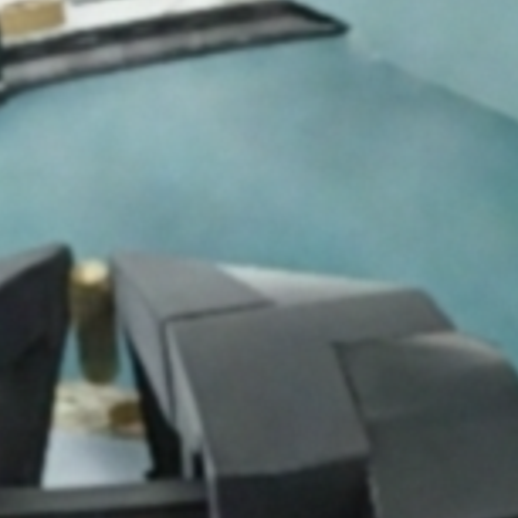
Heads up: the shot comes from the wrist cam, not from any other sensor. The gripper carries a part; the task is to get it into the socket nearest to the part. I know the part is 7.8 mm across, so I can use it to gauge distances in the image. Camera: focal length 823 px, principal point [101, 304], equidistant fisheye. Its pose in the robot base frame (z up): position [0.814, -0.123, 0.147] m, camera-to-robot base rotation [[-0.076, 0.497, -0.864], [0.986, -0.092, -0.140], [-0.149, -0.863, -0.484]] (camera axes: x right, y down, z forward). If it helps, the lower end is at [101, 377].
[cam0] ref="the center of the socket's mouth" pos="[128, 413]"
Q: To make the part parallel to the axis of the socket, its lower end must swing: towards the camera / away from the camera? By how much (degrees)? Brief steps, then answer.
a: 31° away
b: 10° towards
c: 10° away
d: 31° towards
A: If it were straight, the part would be seen about 56° from end-on
It's seen about 46° from end-on
Its back end leans 56 - 46 = 10° towards the camera, so its lower end points away from the camera
Final answer: b
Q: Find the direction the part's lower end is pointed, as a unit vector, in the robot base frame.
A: [-0.16, -0.07, -0.98]
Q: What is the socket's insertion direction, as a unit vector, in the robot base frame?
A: [0.00, 0.00, -1.00]
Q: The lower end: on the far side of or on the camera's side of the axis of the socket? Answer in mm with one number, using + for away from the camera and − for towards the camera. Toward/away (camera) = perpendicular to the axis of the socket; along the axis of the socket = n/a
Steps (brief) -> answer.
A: Lower end at [101, 377], socket at [128, 413]
Gap along the axis ≈ 7.1 mm
Pushed straight in, it lands at [106, 407]
Its miss has a component of 9.6 px away from the camera
Scale that way ≈ 3.11 px/mm
Offset = 9.6 / 3.11 = 3.1 mm
Final answer: 3.1
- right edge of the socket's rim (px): [149, 409]
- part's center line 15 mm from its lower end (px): [94, 315]
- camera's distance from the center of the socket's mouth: 15.6 cm
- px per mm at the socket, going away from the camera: 3.2
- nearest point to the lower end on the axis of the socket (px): [123, 382]
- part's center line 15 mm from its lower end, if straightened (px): [88, 308]
